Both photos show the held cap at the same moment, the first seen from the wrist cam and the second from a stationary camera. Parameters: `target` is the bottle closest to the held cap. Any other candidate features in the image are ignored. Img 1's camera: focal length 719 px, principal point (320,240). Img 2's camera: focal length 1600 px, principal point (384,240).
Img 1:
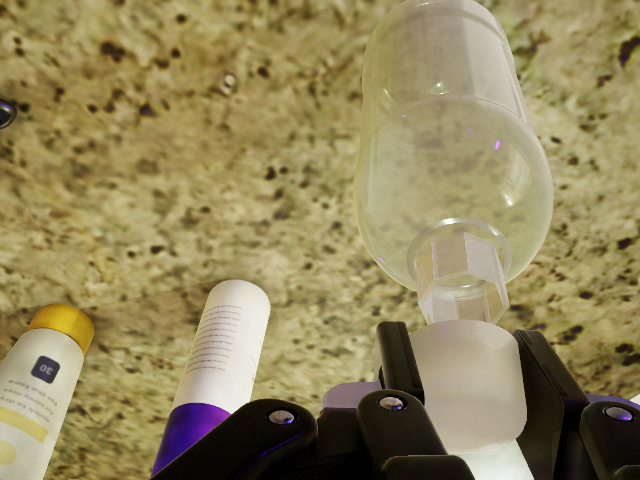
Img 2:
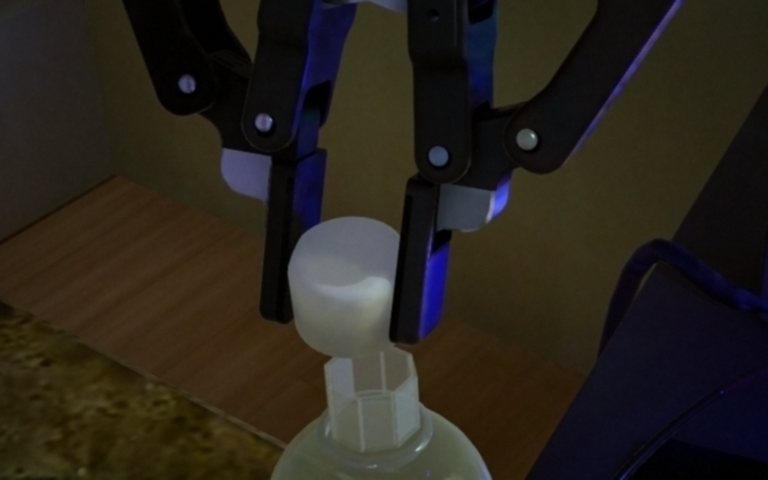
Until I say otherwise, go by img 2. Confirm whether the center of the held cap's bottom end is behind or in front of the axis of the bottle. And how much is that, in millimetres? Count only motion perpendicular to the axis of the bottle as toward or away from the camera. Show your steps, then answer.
Img 2: leading end at (355,313), bottle at (370,370)
Img 1: leading end at (457,353), bottle at (463,304)
Let g be the gap along the axis, d the offset away from img 2's camera, and s the offset to the right in img 2
s ≈ -2.7 mm
In img 2 it looks 13.4 mm out along the axis: 0.79 g + 0.62 d = 13.4
In img 1 it looks 11.1 mm out along the axis: 0.67 g - 0.74 d - 0.08 s = 11.1
Solving: g = 16.7 mm, d = 0.4 mm
Final answer: behind, 0.4 mm
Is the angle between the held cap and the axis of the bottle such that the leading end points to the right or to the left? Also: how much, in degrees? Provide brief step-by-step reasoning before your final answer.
Leading end at (355,313)
10 mm back along its center line: (350,283)
If it were straight, that would be at (352,277)
The difference has a component of 2.0 px to the left
At about 4.43 px/mm, that's 2.0 / 4.43 = 0.5 mm
Its rear end leans asin(0.5 / 10) = 3° that way, so its leading end points to the right
Final answer: right, 3 degrees
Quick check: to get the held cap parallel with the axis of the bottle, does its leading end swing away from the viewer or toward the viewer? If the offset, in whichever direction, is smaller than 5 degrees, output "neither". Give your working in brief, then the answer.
If it were straight, the held cap would be seen about 54° from end-on
It's seen about 43° from end-on
Its rear end leans 54 - 43 = 11° toward the viewer, so its leading end points away from the viewer
Final answer: toward
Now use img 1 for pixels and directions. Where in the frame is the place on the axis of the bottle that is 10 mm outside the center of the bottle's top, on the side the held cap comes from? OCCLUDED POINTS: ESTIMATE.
(467,332)
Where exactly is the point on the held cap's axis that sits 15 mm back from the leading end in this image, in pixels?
(462,411)
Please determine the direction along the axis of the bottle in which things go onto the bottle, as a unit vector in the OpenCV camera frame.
[0.08, -0.60, 0.80]
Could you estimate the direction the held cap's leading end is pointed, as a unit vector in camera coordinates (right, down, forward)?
[0.06, -0.75, 0.66]
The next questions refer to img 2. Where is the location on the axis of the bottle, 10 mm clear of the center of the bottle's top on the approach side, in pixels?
(368,336)
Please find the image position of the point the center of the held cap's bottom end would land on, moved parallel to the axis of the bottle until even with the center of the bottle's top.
(359,370)
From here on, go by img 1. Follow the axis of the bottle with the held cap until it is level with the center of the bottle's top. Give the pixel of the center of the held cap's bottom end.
(452,305)
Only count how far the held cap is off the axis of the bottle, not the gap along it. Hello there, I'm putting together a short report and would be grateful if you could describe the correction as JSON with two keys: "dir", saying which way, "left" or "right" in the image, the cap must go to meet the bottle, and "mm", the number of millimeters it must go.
{"dir": "right", "mm": 2.7}
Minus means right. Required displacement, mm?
-2.7 mm
